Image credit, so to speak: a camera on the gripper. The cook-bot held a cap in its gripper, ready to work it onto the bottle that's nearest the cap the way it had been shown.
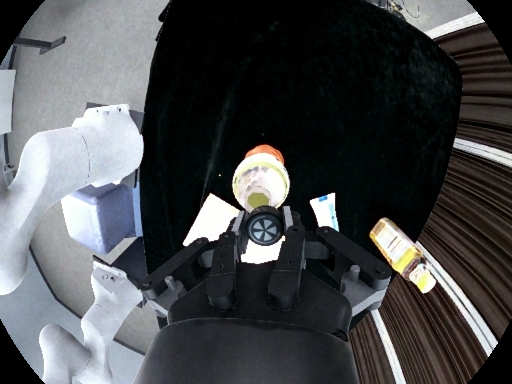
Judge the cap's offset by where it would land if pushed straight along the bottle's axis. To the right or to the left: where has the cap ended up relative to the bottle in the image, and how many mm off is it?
To the right, 8.7 mm

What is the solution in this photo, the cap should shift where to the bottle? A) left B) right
A

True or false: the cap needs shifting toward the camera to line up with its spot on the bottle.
True

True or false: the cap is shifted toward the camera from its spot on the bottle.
False

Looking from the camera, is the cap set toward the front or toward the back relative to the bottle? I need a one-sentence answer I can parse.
It is set toward the back.
